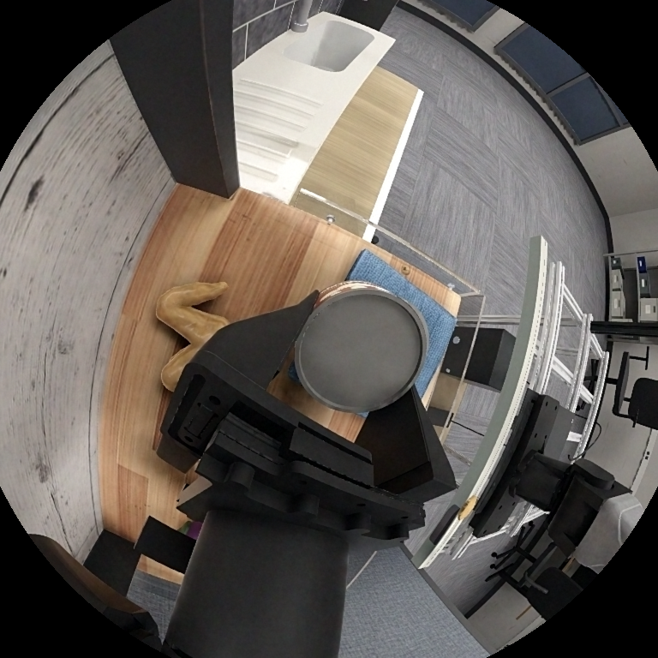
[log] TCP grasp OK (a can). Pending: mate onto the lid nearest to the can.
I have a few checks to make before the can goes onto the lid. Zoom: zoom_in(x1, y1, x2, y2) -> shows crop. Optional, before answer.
zoom_in(180, 140, 480, 440)
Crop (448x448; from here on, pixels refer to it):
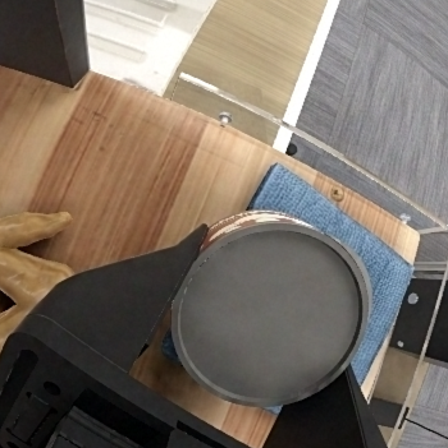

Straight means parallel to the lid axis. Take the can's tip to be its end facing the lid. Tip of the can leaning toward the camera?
No

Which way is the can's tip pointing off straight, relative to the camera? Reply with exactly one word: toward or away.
away

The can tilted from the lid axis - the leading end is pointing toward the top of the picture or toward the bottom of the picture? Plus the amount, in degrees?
18° up

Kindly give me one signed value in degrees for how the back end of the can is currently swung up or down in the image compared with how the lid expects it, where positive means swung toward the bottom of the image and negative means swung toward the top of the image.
+18°

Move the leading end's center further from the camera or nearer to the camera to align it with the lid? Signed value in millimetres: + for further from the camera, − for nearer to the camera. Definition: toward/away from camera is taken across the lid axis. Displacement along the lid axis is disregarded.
+35.5

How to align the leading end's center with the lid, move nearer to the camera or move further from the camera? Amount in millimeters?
35.5 mm further

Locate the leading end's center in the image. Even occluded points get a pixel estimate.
x=259, y=292

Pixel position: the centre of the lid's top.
x=320, y=302

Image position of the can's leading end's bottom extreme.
x=241, y=364

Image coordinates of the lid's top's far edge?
x=372, y=311

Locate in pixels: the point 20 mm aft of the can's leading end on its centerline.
x=268, y=312

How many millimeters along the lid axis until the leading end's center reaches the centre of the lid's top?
12.9 mm

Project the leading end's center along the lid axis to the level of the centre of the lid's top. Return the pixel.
x=248, y=290
